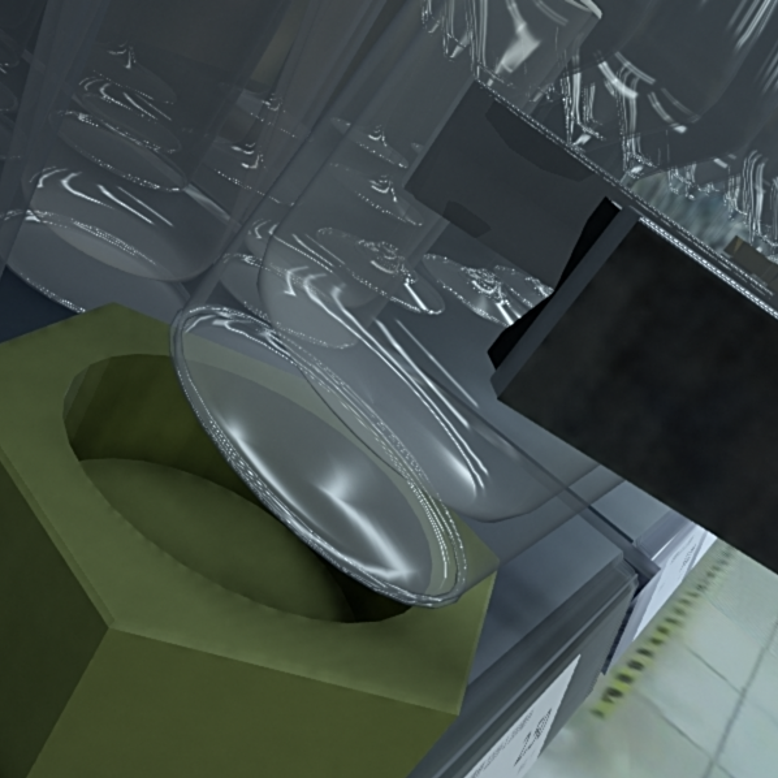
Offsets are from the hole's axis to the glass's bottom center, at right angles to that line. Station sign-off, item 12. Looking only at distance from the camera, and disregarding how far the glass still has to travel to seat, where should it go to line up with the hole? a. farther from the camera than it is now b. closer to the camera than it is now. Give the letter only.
a
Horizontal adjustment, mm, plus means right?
-6.7 mm
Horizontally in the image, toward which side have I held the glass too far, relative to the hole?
The right.
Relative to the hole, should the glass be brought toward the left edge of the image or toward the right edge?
It should be brought toward the left edge.
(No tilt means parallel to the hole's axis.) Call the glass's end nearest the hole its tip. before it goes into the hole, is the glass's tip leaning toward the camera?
yes
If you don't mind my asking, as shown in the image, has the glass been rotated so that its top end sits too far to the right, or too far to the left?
Its top end sits 13° too far to the right.
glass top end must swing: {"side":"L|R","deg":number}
{"side":"L","deg":13}
